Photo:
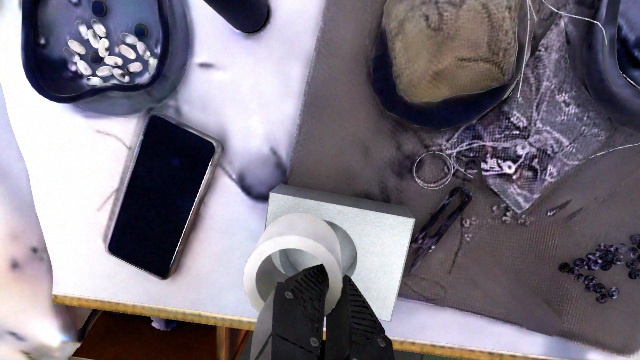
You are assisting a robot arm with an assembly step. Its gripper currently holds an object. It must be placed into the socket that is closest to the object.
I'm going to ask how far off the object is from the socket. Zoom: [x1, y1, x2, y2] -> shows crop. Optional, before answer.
[200, 130, 380, 310]
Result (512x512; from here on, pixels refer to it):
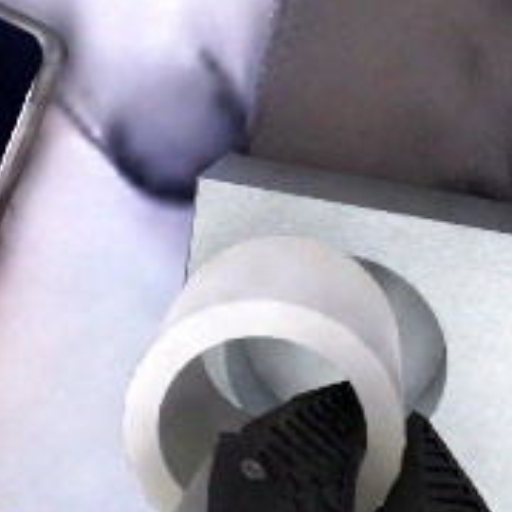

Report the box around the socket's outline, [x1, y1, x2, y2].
[225, 253, 447, 462]

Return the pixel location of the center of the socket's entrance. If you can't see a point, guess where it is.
[334, 360]

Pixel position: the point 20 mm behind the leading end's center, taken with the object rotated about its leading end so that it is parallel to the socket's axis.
[270, 378]

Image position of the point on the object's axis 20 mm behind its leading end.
[275, 379]

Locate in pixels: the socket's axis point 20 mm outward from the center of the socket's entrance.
[327, 392]

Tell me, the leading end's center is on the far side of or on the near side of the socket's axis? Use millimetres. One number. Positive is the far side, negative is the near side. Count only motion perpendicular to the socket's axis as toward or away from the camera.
-9.1

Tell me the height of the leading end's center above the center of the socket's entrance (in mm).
19.2

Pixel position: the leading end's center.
[283, 344]

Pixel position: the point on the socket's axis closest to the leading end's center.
[327, 391]

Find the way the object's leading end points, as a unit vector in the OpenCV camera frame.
[0.04, -0.20, 0.98]

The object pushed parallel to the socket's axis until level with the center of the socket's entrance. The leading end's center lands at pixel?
[294, 318]

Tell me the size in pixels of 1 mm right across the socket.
3.3

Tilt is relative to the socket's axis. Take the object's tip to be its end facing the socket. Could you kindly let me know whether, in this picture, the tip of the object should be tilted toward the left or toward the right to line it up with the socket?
The tip should be tilted toward the right.

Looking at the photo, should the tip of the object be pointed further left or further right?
It should be pointed further right.
